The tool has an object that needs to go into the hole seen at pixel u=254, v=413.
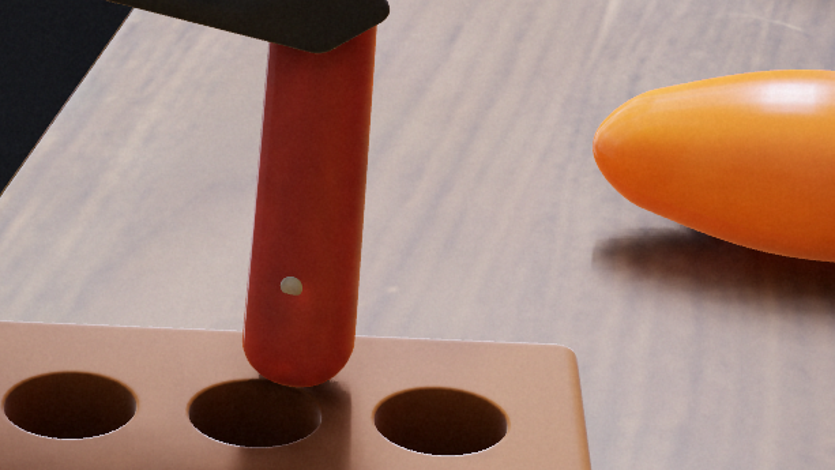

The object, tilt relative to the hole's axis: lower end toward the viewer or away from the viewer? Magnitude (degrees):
away, 1°
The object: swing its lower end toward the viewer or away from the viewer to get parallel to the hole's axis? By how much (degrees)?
toward, 1°
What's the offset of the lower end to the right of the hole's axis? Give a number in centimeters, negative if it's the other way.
0.6
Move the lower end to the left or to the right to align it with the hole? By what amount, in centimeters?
left, 0.6 cm
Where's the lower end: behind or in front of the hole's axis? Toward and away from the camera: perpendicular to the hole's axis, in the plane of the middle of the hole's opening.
behind
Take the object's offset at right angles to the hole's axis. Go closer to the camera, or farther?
Closer.
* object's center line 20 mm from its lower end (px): (302, 259)
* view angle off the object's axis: 60°
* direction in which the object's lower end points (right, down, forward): [-0.03, 0.86, 0.51]
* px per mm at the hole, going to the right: 6.7
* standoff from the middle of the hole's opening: 0.2 cm
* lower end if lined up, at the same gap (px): (255, 403)
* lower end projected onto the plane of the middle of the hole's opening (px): (295, 384)
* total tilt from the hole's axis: 2°
